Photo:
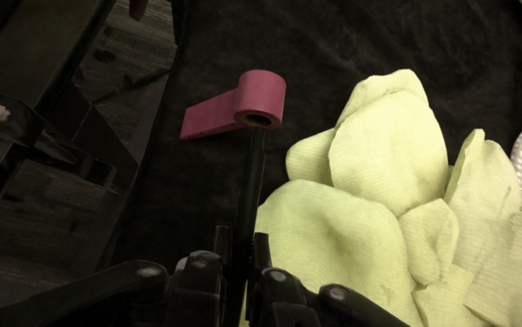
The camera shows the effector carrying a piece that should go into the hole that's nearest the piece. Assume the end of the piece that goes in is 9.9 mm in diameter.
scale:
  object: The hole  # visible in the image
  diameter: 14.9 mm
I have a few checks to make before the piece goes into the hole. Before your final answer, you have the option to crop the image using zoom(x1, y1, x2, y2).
zoom(200, 90, 300, 190)
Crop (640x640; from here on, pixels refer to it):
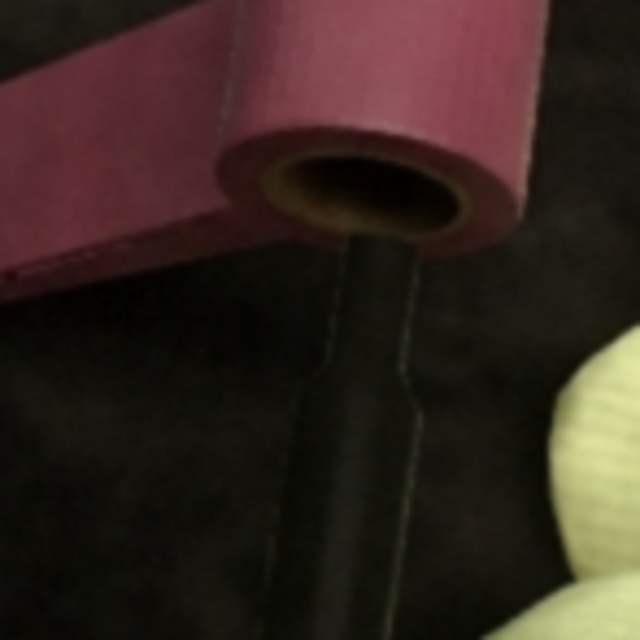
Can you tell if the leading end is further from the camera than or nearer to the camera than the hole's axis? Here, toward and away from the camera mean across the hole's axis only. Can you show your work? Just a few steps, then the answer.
Leading end at (383, 244), hole at (367, 197)
Gap along the axis ≈ 4.6 mm
Pushed straight in, it lands at (390, 191)
Its miss has a component of 9.9 px nearer to the camera
Scale that way ≈ 5.17 px/mm
Offset = 9.9 / 5.17 = 1.9 mm
Answer: Nearer
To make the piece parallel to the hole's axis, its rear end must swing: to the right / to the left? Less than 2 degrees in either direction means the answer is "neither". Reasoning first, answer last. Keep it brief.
Leading end at (383, 244)
30 mm back along its center line: (324, 623)
If it were straight, that would be at (329, 616)
The difference has a component of 3.3 px to the left
At about 13.32 px/mm, that's 3.3 / 13.32 = 0.2 mm
Its rear end leans asin(0.2 / 30) = 0° that way
Answer: neither
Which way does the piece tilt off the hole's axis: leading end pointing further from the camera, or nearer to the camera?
Nearer
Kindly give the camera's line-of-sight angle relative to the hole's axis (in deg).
66 degrees
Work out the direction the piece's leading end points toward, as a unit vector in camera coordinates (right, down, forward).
[0.15, -0.98, 0.14]
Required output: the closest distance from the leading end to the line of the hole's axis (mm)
2.6 mm
